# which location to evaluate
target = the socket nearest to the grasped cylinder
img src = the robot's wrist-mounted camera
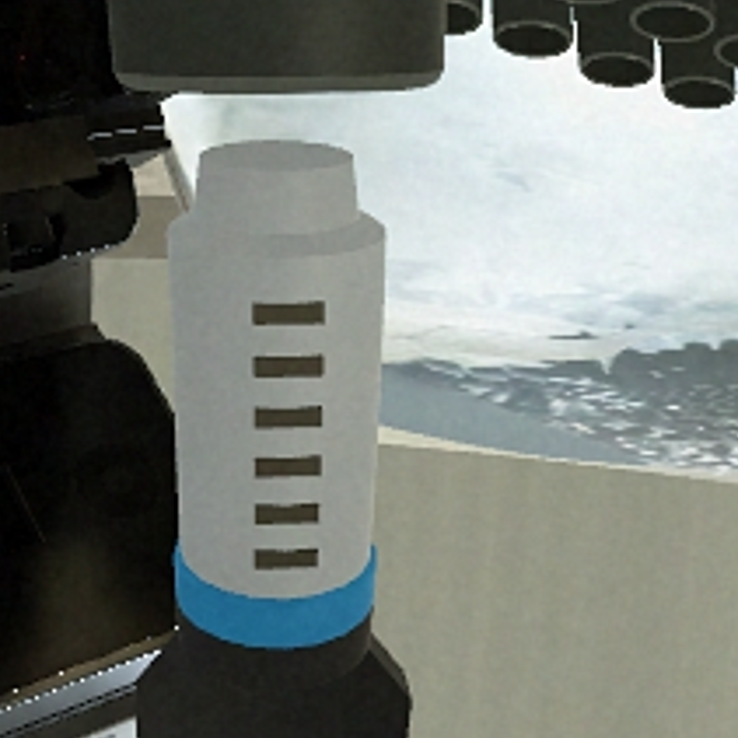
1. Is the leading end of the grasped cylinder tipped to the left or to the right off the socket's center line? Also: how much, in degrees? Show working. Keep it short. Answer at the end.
Leading end at (276, 154)
30 mm back along its center line: (275, 546)
If it were straight, that would be at (283, 555)
The difference has a component of 7.4 px to the left
At about 13.18 px/mm, that's 7.4 / 13.18 = 0.6 mm
Its back end leans asin(0.6 / 30) = 1° that way, so its leading end points to the right
Final answer: Right, 1°
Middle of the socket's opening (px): (279, 77)
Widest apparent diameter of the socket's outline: 291 px
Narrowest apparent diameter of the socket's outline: 26 px
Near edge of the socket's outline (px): (280, 92)
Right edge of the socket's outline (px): (424, 78)
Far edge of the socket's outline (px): (278, 65)
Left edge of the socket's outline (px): (134, 82)
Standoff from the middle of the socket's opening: 5.1 mm
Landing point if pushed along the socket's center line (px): (273, 78)
